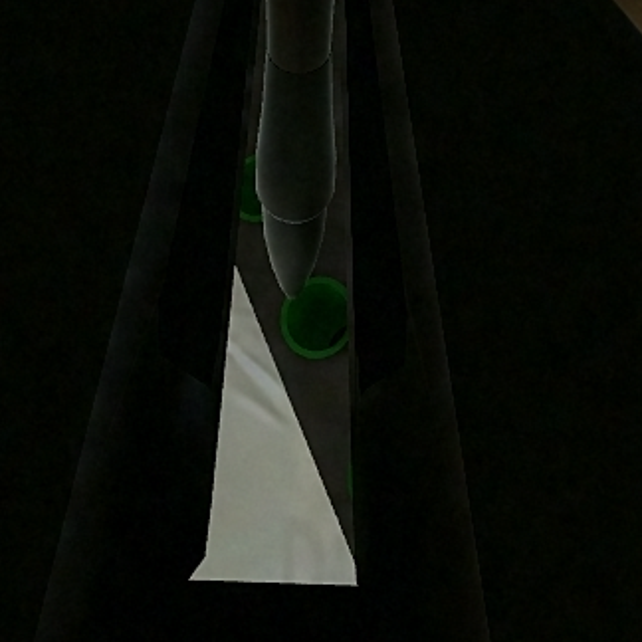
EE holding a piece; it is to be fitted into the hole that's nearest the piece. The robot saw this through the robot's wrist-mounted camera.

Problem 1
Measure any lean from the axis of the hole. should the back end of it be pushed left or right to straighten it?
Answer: left

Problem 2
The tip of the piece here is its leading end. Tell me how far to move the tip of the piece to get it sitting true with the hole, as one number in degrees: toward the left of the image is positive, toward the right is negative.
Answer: -17°

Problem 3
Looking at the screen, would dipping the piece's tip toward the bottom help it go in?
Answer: No
